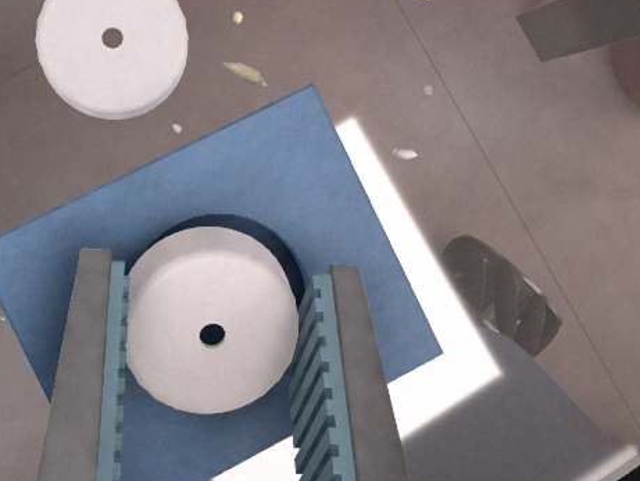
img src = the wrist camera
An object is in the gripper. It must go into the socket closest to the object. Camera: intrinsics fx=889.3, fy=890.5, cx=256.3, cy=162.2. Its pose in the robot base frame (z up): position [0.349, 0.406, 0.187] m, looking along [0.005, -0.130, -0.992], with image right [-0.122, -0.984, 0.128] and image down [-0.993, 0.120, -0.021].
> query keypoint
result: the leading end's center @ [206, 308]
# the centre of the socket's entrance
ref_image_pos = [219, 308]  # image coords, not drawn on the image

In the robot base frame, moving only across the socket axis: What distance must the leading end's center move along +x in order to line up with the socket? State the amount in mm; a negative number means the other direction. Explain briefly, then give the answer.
Move right ≈ 2.8 mm, along [-0.12, -0.99, 0.00]
Move down in the image ≈ 0.9 mm, along [-0.99, 0.12, 0.00]
x: 2.8 × -0.12 + 0.9 × -0.99 = -1.2 mm
So: -1.2

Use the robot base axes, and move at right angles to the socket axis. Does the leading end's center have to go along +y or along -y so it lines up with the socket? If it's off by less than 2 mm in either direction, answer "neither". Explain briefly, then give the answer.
Move right ≈ 2.8 mm, along [-0.12, -0.99, 0.00]
Move down in the image ≈ 0.9 mm, along [-0.99, 0.12, 0.00]
y: 2.8 × -0.99 + 0.9 × 0.12 = -2.7 mm
So: -y

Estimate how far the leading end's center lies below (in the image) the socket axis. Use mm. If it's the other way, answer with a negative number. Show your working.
Leading end at [206, 308], socket at [219, 308]
Gap along the axis ≈ 5.6 mm
Pushed straight in, it lands at [204, 304]
Its miss has a component of 4.7 px up in the image
Scale that way ≈ 5.48 px/mm
Offset = 4.7 / 5.48 = 0.9 mm
So: -0.9

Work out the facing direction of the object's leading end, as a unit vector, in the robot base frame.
[0.25, -0.01, -0.97]

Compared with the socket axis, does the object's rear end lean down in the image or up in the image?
Down

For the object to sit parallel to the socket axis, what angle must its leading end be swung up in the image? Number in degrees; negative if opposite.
-14

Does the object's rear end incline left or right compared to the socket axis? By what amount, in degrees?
Right, 1°

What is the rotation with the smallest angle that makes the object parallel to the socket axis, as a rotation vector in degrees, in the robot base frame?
[1, 14, 0]

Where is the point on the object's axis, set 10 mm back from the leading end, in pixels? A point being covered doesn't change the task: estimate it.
[211, 332]

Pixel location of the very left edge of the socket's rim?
[123, 310]

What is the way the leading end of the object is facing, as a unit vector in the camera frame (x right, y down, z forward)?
[-0.14, -0.23, 0.96]

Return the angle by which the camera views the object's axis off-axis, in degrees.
23°

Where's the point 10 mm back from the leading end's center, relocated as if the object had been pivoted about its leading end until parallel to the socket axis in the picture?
[210, 317]
